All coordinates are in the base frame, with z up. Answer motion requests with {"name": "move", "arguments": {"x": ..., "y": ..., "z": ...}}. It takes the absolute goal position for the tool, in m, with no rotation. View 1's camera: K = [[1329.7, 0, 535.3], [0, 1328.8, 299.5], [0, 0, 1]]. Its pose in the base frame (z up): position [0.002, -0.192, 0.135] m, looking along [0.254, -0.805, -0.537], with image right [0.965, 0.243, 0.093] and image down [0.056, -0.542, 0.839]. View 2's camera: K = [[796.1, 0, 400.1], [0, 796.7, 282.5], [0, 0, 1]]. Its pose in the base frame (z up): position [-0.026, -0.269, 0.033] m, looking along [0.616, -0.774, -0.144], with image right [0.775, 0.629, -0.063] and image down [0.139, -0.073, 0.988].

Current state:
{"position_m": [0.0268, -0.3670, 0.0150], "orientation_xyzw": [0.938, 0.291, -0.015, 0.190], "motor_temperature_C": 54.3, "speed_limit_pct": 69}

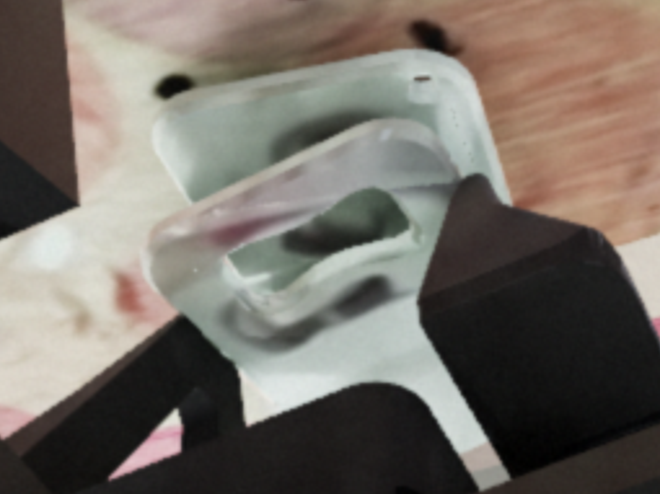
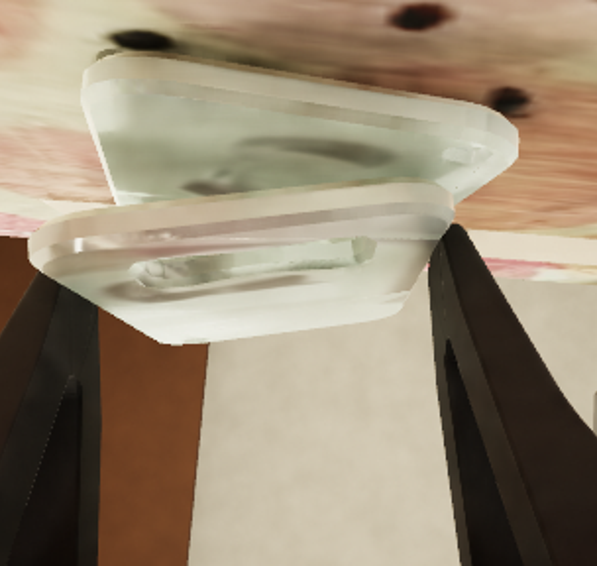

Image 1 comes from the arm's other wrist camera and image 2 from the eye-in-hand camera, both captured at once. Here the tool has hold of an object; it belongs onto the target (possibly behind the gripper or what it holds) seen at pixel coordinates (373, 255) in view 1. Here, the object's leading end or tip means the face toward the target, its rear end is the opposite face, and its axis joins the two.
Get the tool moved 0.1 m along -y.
{"name": "move", "arguments": {"x": 0.0268, "y": -0.4670, "z": 0.0150}}
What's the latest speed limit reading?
69%
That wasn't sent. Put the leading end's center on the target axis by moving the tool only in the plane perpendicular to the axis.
{"name": "move", "arguments": {"x": 0.0242, "y": -0.3614, "z": 0.0150}}
